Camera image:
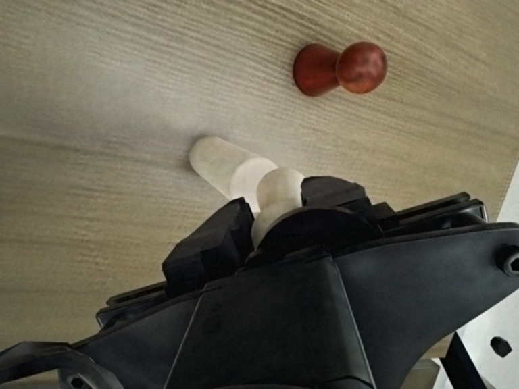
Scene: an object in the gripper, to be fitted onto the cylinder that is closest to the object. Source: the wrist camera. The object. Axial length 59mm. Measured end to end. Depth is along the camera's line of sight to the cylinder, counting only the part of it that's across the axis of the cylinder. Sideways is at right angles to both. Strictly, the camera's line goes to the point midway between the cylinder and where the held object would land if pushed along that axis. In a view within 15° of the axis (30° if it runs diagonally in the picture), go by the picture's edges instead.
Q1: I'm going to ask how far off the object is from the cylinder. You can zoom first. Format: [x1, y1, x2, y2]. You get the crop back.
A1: [210, 110, 390, 290]
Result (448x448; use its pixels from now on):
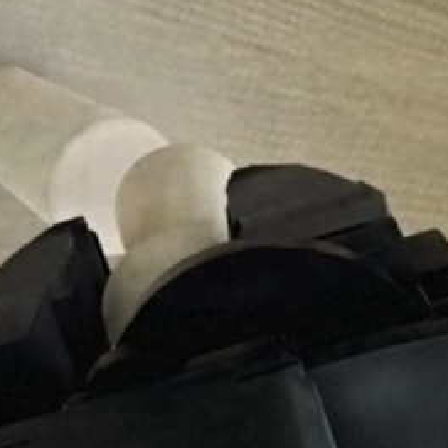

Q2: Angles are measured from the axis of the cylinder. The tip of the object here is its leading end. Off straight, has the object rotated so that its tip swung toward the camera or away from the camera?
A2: Away from the camera

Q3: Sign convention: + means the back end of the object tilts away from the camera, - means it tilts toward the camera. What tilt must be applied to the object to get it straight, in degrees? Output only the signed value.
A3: +22.8

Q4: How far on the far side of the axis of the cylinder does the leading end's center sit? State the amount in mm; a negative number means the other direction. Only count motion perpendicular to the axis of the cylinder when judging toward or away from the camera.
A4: -1.7

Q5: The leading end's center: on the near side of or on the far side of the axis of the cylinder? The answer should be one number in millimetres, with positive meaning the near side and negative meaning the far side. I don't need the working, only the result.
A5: 1.7

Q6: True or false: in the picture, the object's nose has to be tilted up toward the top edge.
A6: False
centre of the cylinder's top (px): [118, 189]
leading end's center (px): [182, 209]
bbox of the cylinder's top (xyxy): [51, 119, 181, 257]
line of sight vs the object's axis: 15.7°
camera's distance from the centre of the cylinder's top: 19.6 cm
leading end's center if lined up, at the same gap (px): [180, 228]
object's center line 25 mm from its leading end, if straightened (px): [254, 250]
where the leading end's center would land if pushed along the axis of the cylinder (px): [119, 172]
